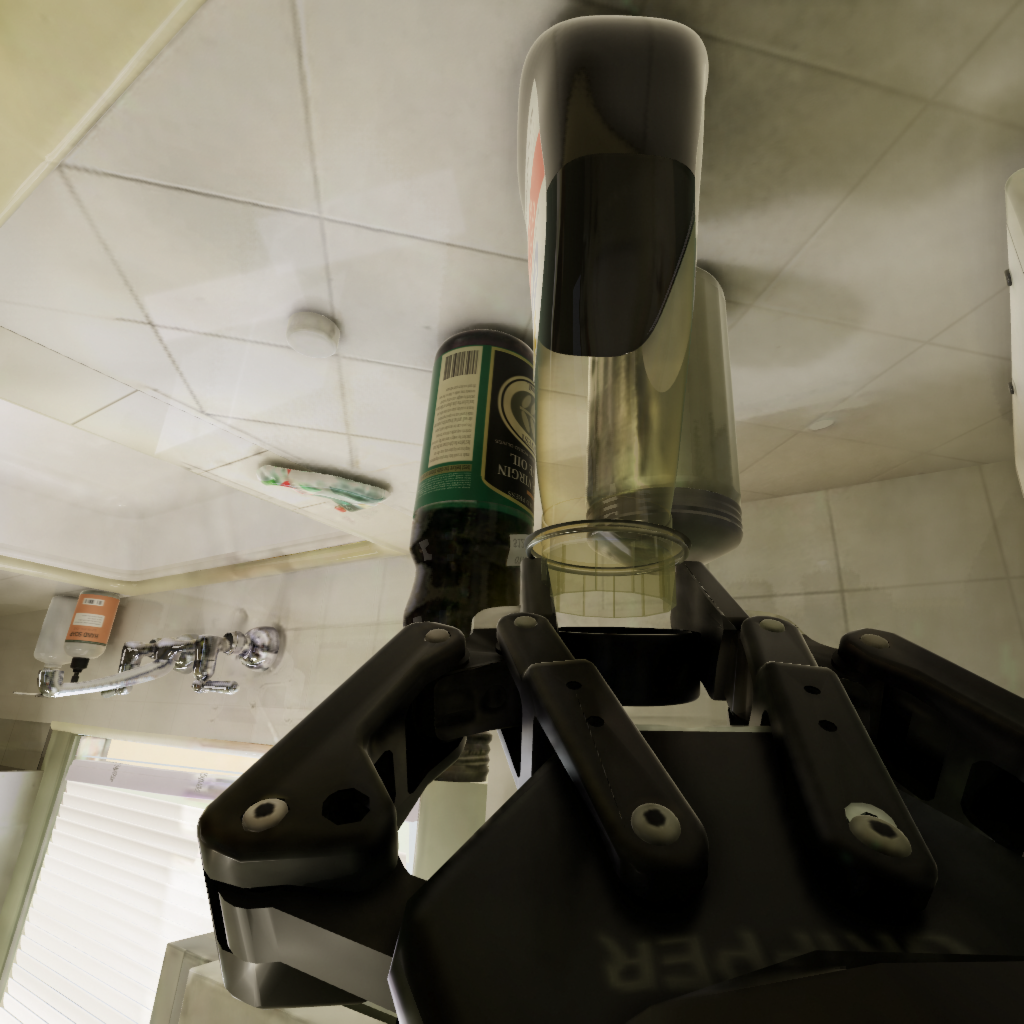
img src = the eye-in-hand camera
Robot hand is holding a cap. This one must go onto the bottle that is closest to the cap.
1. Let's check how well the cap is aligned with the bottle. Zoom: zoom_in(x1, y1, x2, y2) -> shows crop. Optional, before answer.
zoom_in(480, 460, 750, 730)
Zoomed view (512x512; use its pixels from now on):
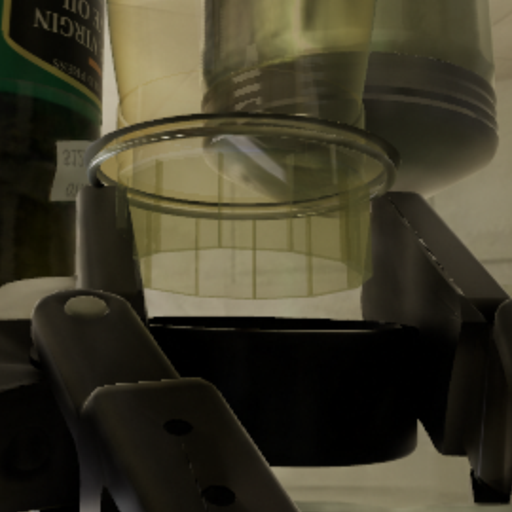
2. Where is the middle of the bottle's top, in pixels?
(238, 276)
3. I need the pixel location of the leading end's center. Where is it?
(263, 321)
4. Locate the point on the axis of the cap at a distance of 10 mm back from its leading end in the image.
(264, 396)
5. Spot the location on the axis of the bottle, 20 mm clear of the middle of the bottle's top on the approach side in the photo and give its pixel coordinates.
(239, 429)
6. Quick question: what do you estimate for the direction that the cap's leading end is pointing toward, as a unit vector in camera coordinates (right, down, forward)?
[0.02, -0.99, 0.15]
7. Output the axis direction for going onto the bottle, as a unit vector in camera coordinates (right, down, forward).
[0.05, -0.93, 0.35]
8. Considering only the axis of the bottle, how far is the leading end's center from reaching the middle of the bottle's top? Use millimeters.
5 mm
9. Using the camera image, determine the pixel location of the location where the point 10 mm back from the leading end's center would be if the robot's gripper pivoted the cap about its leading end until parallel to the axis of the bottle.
(264, 396)
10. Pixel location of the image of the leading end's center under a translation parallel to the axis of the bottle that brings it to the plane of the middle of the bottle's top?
(263, 283)
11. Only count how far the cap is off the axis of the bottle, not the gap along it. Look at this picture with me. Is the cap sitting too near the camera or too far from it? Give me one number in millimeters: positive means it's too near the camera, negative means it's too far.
-5 mm
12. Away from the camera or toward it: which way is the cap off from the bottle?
away
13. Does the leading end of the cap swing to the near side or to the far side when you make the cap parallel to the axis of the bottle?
far side
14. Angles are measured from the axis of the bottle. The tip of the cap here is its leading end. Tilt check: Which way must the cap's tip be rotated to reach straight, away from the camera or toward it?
The tip must be rotated 12° away from the camera.
